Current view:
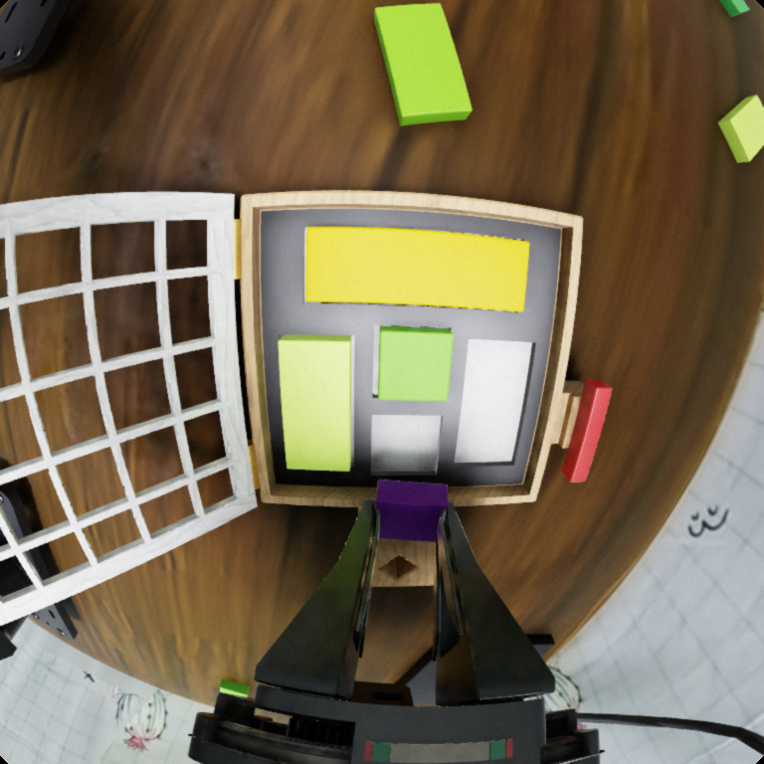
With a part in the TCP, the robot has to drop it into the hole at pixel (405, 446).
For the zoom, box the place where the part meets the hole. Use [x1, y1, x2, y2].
[310, 390, 490, 570]
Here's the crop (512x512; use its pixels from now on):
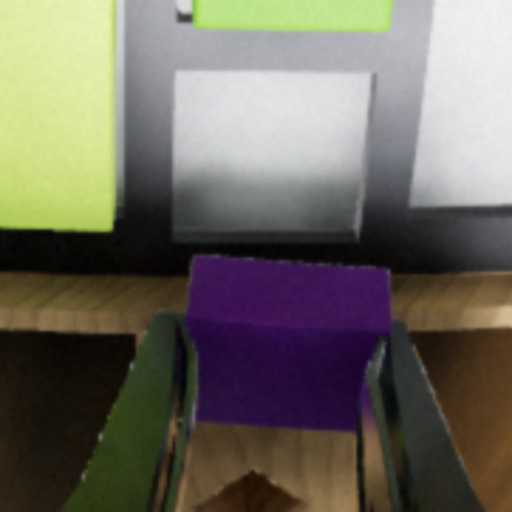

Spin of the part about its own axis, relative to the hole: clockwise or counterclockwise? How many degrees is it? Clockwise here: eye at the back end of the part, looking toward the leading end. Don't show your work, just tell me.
1° clockwise

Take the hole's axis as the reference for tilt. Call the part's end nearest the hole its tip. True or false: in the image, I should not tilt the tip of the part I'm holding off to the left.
False

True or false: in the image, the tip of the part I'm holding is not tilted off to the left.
True

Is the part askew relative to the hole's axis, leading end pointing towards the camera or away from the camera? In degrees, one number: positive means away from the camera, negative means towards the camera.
-15

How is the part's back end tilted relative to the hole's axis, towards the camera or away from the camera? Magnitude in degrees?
15° away

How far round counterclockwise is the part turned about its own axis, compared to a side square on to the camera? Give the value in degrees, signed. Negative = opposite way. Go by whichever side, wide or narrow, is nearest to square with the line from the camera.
-5

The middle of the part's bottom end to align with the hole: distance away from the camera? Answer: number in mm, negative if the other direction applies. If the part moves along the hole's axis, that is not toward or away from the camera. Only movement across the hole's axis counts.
-18

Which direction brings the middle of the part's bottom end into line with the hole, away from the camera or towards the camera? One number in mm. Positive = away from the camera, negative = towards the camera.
-18
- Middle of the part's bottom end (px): [282, 318]
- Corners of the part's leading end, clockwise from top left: [192, 251], [390, 266], [359, 374], [185, 361]
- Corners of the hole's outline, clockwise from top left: [174, 69], [378, 72], [359, 242], [170, 242]
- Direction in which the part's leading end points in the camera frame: [0.08, -0.57, 0.82]
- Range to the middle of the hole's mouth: 15.9 cm
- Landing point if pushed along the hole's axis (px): [272, 257]
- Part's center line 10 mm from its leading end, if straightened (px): [288, 361]
